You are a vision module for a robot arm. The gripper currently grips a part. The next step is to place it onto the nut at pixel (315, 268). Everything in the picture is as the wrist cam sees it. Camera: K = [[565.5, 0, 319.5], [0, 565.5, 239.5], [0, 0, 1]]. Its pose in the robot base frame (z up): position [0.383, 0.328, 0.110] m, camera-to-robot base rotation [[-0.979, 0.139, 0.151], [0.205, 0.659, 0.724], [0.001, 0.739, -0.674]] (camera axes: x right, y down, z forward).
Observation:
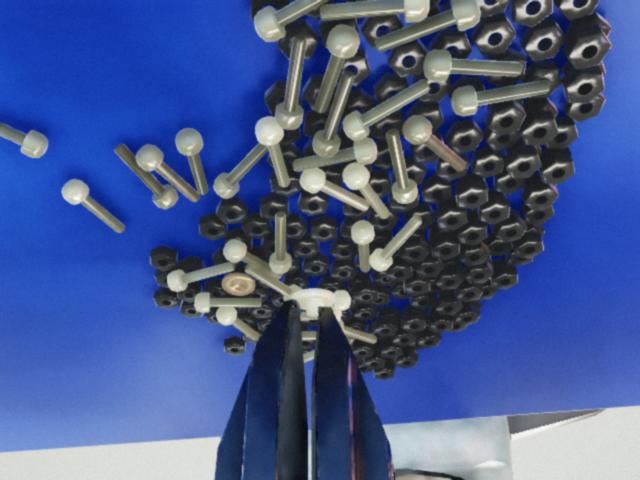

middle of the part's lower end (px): [313, 296]
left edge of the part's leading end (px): [291, 297]
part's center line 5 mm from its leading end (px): [313, 314]
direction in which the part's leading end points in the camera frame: [-0.03, -0.89, 0.46]
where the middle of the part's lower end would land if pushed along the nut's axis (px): [313, 257]
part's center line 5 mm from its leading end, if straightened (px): [313, 311]
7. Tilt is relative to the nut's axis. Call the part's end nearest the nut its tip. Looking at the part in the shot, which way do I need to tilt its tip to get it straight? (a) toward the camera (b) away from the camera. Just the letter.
b
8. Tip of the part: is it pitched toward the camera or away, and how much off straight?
Toward, 14.7°
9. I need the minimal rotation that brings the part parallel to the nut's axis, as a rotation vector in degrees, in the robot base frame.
[15, -1, 0]
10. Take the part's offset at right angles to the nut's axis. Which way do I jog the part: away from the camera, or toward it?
away
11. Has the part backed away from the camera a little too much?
No
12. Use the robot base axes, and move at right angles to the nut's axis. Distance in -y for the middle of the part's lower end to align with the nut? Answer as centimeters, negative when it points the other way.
-0.5
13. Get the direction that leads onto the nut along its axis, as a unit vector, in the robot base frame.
[0.00, 0.00, -1.00]
